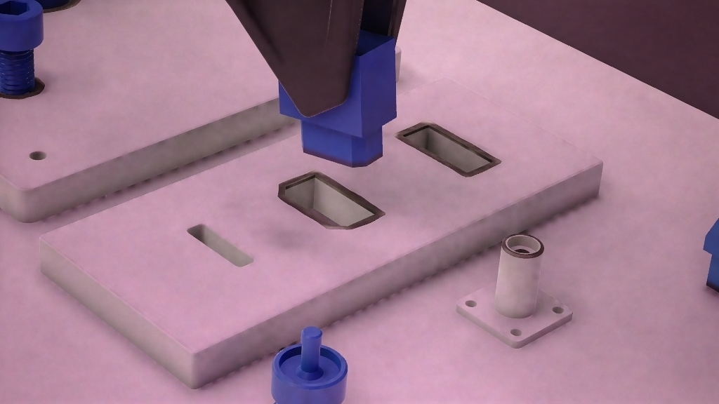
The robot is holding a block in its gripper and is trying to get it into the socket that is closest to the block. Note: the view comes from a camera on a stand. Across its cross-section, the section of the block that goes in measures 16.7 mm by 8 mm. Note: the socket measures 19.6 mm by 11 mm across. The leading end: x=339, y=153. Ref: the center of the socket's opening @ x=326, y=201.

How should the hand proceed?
Tilt the block's tail end 5° right and 4° towards the camera, pivoting on its leading end. Roll it 11° clockwise, as seen from its tail end. Move the block 1.9 mm left. Then slide it straight in.
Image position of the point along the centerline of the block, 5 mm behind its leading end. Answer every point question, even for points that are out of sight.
x=338, y=131
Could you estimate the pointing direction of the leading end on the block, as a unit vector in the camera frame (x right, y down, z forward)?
[0.02, 0.89, 0.46]
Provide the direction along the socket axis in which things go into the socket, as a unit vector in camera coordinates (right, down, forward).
[-0.06, 0.85, 0.52]
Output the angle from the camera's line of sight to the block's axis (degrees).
64
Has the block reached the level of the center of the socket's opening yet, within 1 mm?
No
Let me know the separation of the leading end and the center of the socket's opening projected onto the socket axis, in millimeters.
11.8
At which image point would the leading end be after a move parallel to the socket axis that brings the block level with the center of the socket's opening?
x=335, y=201
